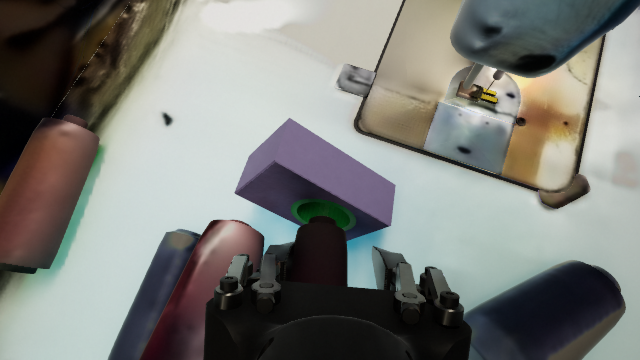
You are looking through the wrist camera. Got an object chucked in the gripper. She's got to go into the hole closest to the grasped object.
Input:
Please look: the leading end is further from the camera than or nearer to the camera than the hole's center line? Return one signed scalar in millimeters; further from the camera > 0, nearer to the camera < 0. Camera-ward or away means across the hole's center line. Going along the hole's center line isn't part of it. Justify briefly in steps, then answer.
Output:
Leading end at (322, 221), hole at (323, 216)
Gap along the axis ≈ 3.7 mm
Pushed straight in, it lands at (323, 216)
Its miss has a component of 0.1 px further from the camera
Scale that way ≈ 0.67 px/mm
Offset = 0.1 / 0.67 = 0.1 mm
Answer: +0.1
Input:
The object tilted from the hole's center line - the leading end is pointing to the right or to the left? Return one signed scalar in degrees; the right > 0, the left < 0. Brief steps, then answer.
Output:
Leading end at (322, 221)
30 mm back along its center line: (319, 264)
If it were straight, that would be at (312, 264)
The difference has a component of 6.7 px to the right
At about 1.62 px/mm, that's 6.7 / 1.62 = 4.1 mm
Its back end leans asin(4.1 / 30) = 8° that way, so its leading end points to the left
Answer: -8
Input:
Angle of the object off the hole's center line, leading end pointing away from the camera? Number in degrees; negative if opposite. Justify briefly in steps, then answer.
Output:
Leading end at (322, 221)
30 mm back along its center line: (319, 264)
If it were straight, that would be at (312, 264)
The difference has a component of 0.3 px nearer to the camera
At about 0.54 px/mm, that's 0.3 / 0.54 = 0.6 mm
Its back end leans asin(0.6 / 30) = 1° that way, so its leading end points further from the camera
Answer: +1
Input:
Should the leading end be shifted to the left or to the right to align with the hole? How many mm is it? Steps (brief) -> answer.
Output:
Leading end at (322, 221), hole at (323, 216)
Gap along the axis ≈ 3.7 mm
Pushed straight in, it lands at (323, 216)
Its miss has a component of 0.5 px to the right
Scale that way ≈ 1.49 px/mm
Offset = 0.5 / 1.49 = 0.3 mm
Answer: Left, 0.3 mm
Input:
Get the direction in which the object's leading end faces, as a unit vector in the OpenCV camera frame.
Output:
[0.07, -0.83, 0.55]
